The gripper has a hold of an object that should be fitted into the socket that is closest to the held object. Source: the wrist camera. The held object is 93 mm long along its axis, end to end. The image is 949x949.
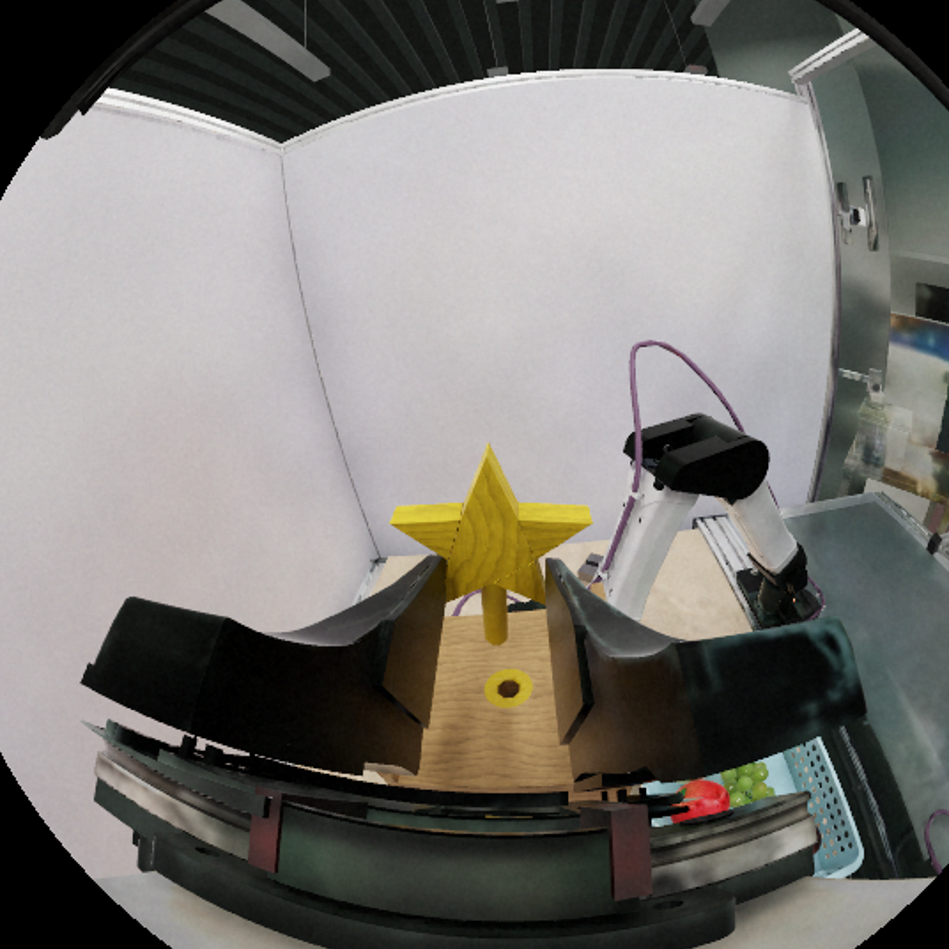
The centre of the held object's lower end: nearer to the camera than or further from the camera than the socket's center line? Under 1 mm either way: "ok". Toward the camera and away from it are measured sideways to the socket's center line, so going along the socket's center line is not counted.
Further
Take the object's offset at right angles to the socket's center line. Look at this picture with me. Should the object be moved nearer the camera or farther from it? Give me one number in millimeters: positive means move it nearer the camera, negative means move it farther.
+4.4 mm
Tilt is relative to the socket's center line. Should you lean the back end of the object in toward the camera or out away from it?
away
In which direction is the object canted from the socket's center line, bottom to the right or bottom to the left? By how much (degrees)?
7° left
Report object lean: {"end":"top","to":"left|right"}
{"end":"top","to":"right"}
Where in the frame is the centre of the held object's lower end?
(496,639)
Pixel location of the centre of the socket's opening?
(508,687)
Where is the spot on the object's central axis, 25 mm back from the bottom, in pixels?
(494,601)
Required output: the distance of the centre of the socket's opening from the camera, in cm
20.7 cm
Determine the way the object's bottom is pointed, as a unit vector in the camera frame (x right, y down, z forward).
[0.01, 0.87, 0.49]
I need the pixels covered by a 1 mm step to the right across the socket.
2.0
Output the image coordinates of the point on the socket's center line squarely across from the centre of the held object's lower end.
(496,646)
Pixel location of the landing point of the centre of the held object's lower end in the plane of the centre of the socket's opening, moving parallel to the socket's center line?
(508,680)
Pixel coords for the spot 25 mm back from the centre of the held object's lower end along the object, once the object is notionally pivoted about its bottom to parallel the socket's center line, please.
(486,599)
